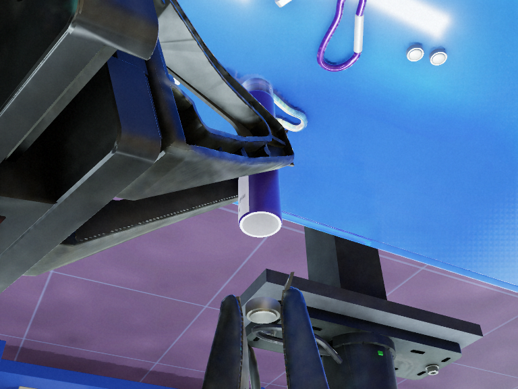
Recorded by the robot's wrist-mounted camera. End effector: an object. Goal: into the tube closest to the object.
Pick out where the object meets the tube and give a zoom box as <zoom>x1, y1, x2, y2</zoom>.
<zoom>130, 150, 340, 360</zoom>
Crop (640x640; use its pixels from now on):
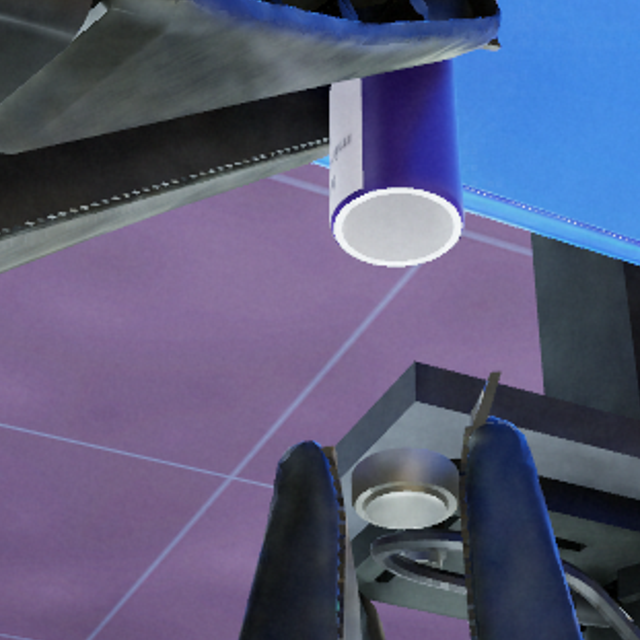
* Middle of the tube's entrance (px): (397, 227)
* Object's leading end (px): (405, 472)
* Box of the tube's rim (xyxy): [342, 192, 453, 260]
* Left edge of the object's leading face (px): (351, 473)
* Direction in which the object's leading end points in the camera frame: [-0.02, -0.77, 0.64]
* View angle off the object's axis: 62°
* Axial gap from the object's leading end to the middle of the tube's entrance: 29.9 mm
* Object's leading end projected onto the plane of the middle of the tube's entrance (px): (399, 184)

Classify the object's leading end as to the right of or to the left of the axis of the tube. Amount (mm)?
Right, 0.2 mm

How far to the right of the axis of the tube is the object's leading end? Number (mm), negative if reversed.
0.2

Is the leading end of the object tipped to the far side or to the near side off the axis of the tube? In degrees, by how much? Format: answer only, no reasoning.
Near side, 1°

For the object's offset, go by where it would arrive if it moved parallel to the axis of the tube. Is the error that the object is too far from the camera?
No

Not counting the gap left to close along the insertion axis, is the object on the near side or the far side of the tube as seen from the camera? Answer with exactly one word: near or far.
near
